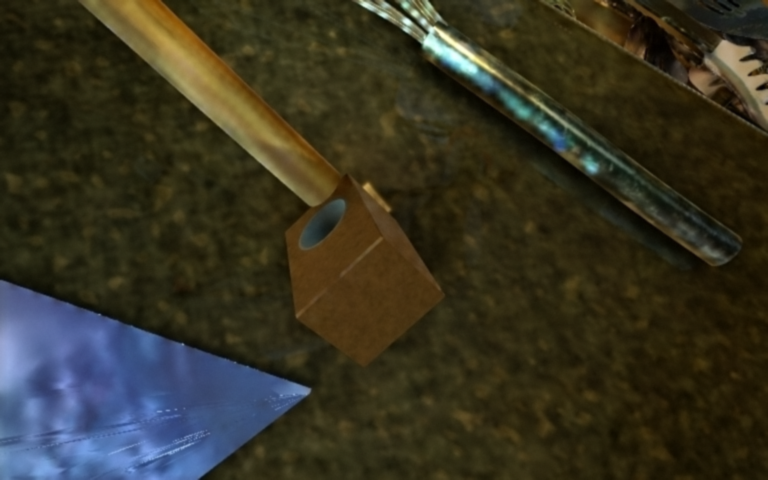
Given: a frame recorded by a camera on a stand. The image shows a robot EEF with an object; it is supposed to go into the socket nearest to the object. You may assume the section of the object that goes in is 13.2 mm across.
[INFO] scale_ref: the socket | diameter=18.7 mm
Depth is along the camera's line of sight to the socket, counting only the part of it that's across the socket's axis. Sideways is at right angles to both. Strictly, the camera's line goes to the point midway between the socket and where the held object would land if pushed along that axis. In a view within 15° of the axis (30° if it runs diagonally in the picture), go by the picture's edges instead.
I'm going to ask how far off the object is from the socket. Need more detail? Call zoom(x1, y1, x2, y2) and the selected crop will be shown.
zoom(190, 30, 450, 290)
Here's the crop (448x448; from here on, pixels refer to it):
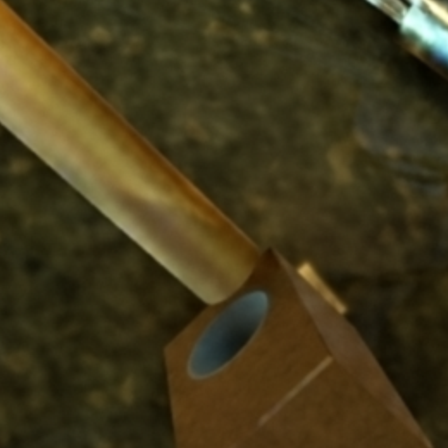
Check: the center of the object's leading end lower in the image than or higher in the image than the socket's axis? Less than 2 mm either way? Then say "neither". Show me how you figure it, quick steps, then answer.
Leading end at x=236, y=279, socket at x=228, y=333
Gap along the axis ≈ 4.9 mm
Pushed straight in, it lands at x=256, y=297
Its miss has a component of 44.8 px toward the top of the picture
Scale that way ≈ 5.75 px/mm
Offset = 44.8 / 5.75 = 7.8 mm
So: Higher
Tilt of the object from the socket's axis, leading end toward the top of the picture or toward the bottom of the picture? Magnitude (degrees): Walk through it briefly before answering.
Leading end at x=236, y=279
30 mm back along its center line: x=100, y=154
If it were straight, that would be at x=101, y=153
The difference has a component of 1.5 px toward the bottom of the picture
At about 6.46 px/mm, that's 1.5 / 6.46 = 0.2 mm
Its tail end leans asin(0.2 / 30) = 0° that way
So: 0°
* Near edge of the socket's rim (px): x=242, y=348
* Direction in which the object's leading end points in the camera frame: [0.64, 0.59, 0.49]
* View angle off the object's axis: 70°
